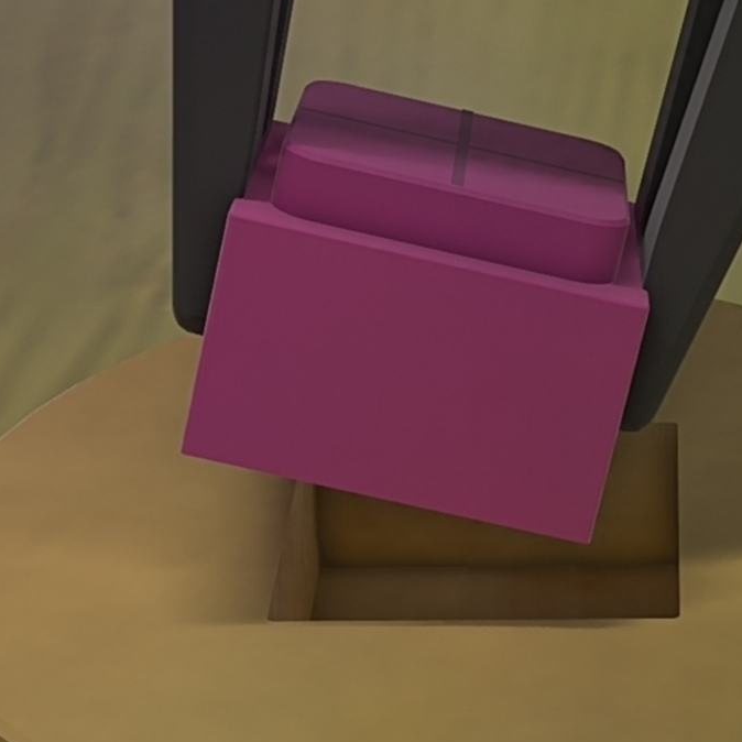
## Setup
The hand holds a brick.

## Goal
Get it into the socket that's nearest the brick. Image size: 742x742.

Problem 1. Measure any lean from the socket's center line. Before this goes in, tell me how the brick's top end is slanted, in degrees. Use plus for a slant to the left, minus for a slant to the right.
-15°
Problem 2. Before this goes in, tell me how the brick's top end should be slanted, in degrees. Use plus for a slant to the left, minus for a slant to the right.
+15°
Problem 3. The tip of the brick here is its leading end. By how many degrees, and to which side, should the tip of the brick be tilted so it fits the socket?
15° to the right
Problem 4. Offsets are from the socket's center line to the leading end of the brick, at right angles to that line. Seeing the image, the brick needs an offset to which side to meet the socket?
The right
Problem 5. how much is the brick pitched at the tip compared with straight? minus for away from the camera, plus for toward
+9°
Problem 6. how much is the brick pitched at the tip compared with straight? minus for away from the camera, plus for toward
+9°
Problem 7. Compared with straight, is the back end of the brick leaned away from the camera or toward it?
Away from the camera
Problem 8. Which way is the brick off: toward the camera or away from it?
Toward the camera, 2.5 mm.
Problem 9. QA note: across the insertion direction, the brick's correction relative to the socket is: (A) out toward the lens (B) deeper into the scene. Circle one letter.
B
